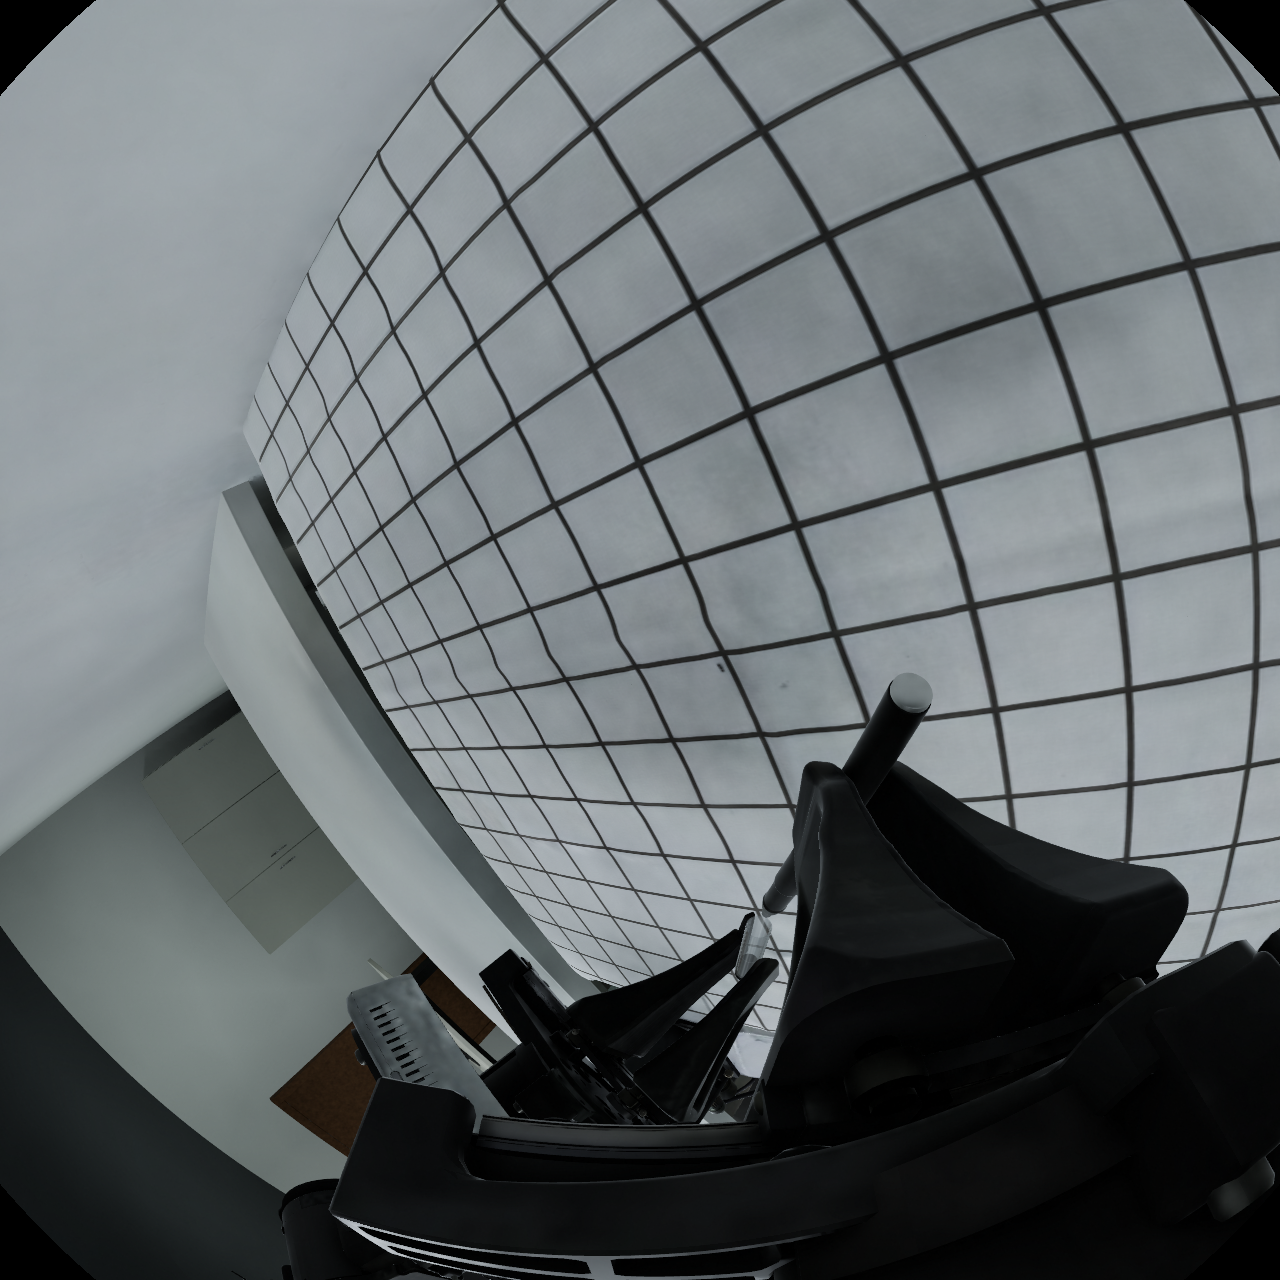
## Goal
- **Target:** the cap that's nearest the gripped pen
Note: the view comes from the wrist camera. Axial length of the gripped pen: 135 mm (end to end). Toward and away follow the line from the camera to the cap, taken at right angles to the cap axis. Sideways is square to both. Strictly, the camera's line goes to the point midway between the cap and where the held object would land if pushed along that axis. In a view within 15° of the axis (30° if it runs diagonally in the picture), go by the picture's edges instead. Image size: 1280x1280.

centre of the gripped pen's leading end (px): (766, 913)
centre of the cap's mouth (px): (759, 926)
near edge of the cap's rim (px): (756, 937)
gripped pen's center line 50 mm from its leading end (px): (799, 867)
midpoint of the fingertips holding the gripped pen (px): (846, 794)
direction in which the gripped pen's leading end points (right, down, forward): [0.00, 0.66, 0.75]
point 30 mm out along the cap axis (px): (771, 883)
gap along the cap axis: 7 mm
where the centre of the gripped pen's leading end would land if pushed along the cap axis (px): (763, 922)
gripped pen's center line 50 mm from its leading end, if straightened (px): (789, 829)

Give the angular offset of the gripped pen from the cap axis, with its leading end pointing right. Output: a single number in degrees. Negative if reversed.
-6

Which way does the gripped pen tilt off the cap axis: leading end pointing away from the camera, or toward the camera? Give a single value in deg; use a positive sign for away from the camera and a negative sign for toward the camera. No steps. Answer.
14

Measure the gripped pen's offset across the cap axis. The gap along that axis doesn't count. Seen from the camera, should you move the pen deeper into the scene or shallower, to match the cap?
Shallower

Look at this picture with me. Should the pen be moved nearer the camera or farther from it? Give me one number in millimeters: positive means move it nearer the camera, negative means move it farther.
+2 mm
